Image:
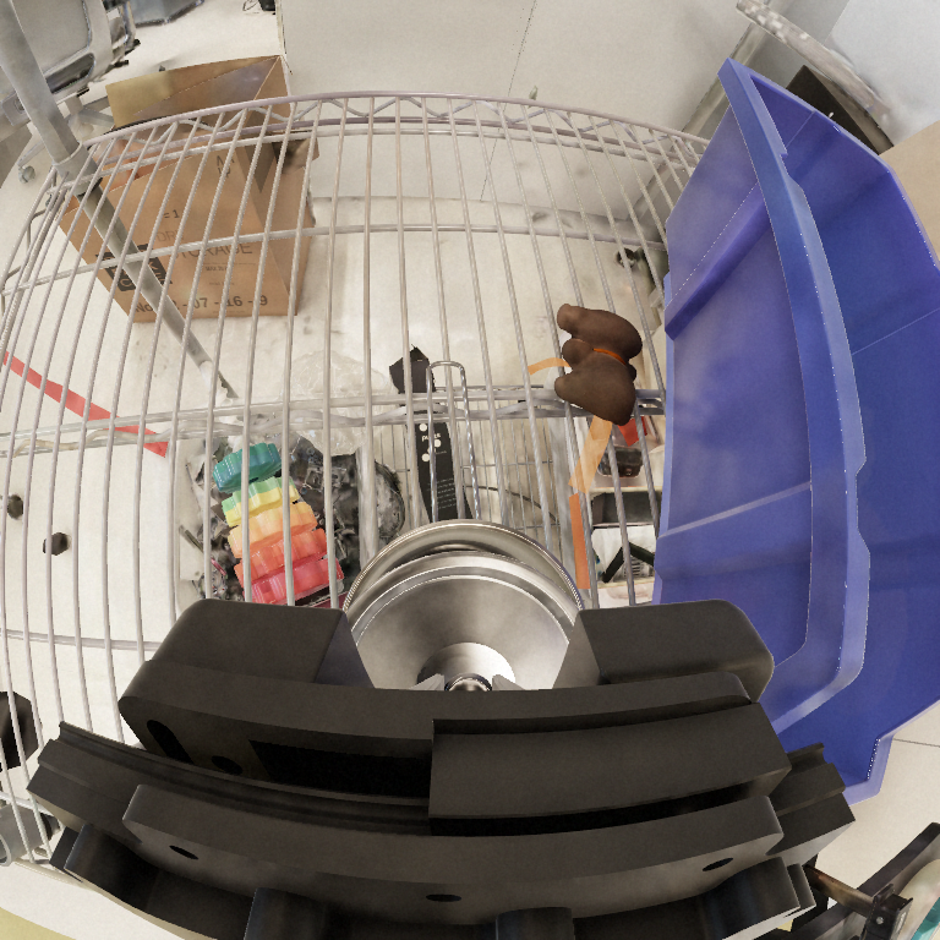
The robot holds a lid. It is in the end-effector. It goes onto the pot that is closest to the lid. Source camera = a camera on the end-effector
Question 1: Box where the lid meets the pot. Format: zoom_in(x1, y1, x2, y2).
zoom_in(210, 380, 690, 860)
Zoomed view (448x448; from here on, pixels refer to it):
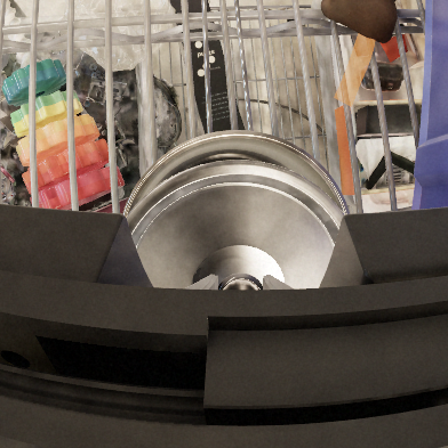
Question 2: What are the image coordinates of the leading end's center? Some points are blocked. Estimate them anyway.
(236, 286)
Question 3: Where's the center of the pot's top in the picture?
(240, 249)
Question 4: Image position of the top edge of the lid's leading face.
(238, 178)
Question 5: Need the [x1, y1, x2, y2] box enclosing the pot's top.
[117, 129, 354, 362]
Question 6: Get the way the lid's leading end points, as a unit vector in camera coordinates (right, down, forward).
[-0.12, 0.13, 0.98]
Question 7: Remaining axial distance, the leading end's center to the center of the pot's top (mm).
Unclear from nearly end-on: probably 3 to 23 mm. A side view would settle it.
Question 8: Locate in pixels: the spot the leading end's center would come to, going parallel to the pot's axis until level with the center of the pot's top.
(233, 281)
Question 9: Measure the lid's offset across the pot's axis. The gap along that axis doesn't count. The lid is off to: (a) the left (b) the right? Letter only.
a
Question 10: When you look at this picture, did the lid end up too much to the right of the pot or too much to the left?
left
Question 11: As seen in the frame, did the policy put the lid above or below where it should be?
Below
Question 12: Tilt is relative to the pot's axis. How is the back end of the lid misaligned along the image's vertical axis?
Tilted down
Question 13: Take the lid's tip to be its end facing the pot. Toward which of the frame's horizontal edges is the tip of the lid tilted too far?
Toward the top edge
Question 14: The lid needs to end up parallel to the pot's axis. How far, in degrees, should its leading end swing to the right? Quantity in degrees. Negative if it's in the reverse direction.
-2
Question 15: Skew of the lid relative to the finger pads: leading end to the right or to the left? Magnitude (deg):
Left, 7 degrees
